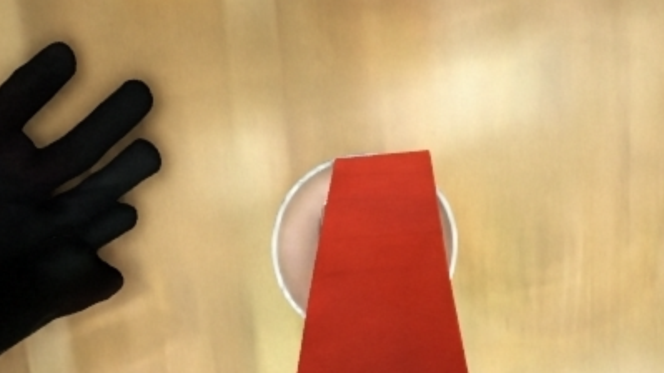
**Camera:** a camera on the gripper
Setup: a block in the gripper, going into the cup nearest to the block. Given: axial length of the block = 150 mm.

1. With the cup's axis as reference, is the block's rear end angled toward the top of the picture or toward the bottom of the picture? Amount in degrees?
Down, 20 degrees

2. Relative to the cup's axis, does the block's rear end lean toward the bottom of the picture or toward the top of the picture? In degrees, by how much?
Down, 20 degrees

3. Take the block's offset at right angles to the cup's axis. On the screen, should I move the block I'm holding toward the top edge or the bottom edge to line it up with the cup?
bottom

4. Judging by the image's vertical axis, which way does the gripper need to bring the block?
Down

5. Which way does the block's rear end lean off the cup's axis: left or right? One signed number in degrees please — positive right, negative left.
1

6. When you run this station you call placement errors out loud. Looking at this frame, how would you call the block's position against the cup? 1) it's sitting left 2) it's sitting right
2
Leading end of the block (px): (386, 196)
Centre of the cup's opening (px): (365, 249)
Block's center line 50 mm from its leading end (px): (387, 254)
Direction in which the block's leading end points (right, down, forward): [-0.02, -0.51, 0.86]
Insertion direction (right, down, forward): [0.00, -0.19, 0.98]
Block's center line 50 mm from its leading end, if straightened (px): (385, 203)
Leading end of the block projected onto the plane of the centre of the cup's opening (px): (386, 195)
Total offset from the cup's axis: 24.4 mm
